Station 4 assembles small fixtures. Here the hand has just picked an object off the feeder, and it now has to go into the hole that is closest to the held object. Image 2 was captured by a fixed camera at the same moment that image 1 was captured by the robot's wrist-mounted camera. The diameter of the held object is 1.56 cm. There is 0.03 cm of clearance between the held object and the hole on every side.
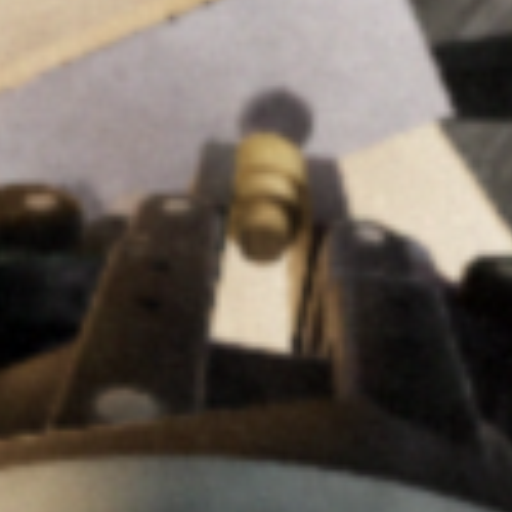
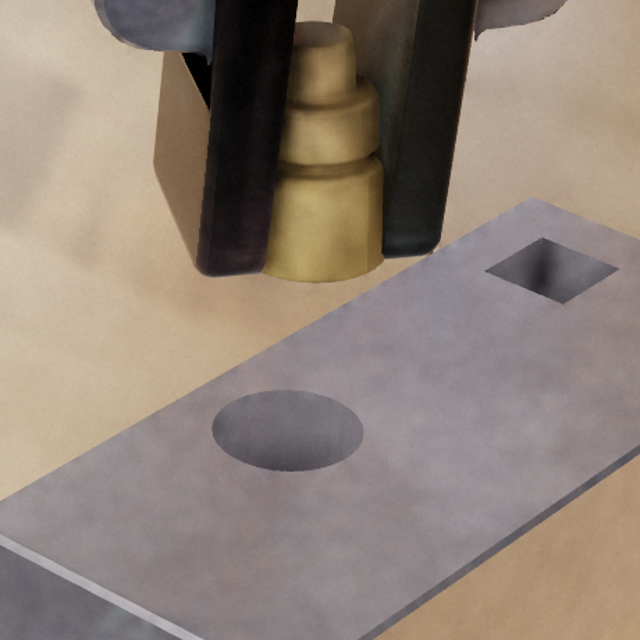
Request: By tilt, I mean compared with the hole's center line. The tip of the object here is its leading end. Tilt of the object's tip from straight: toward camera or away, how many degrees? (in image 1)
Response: Toward, 4.8°

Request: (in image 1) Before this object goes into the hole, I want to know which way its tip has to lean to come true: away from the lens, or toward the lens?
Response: Away from the lens

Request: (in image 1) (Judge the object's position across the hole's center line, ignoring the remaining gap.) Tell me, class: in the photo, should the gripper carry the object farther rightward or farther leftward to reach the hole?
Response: It should carry it farther rightward.

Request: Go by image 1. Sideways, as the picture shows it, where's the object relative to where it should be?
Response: Too far left
